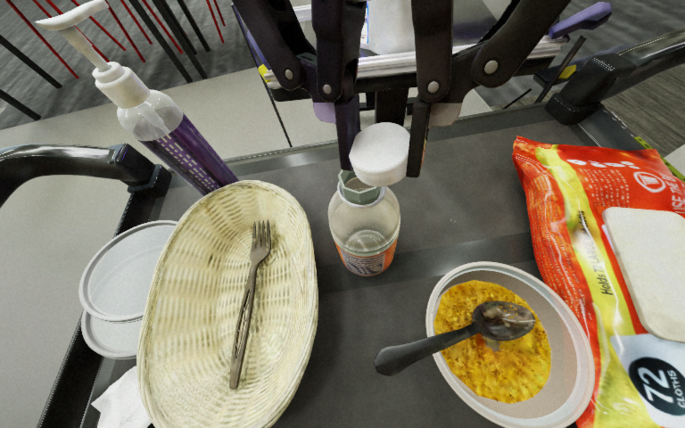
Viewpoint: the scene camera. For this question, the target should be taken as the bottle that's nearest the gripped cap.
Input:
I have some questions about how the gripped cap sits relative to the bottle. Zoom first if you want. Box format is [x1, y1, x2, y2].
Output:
[330, 80, 480, 230]
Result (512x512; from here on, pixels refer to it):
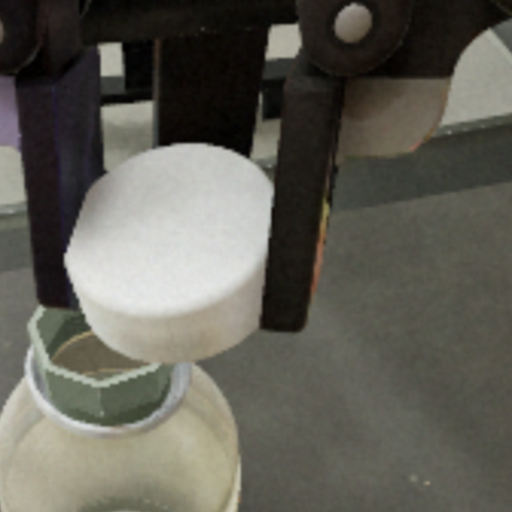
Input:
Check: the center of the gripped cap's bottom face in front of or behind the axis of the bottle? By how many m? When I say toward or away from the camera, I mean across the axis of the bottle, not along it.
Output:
In front, 0.0008 m
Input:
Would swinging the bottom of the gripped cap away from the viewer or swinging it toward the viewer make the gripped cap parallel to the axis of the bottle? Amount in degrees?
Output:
Toward, 3.9 degrees
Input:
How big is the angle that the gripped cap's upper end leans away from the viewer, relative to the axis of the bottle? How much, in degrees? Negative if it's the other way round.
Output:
-3.9
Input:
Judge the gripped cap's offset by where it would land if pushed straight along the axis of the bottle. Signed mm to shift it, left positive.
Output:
13.3 mm
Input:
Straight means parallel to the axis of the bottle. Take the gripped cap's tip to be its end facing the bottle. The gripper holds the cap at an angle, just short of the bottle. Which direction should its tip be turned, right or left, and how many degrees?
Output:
Left, 10.4 degrees
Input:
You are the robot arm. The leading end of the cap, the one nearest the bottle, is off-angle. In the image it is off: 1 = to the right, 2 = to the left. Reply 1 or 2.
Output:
1
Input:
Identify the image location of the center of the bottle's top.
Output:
(103, 323)
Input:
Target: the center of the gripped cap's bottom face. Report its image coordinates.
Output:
(178, 278)
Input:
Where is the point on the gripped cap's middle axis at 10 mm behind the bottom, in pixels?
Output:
(170, 240)
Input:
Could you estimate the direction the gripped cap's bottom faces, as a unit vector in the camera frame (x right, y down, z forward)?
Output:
[0.29, 0.41, 0.86]
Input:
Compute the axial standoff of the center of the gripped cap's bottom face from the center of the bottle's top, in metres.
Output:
0.0128 m
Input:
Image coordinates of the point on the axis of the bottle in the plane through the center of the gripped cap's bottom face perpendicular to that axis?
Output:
(101, 277)
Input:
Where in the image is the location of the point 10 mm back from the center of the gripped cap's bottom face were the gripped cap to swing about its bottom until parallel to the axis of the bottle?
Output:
(181, 235)
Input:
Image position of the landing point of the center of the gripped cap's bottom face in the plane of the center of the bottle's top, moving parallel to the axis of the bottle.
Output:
(175, 325)
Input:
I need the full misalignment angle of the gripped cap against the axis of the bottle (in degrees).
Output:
11.1 degrees
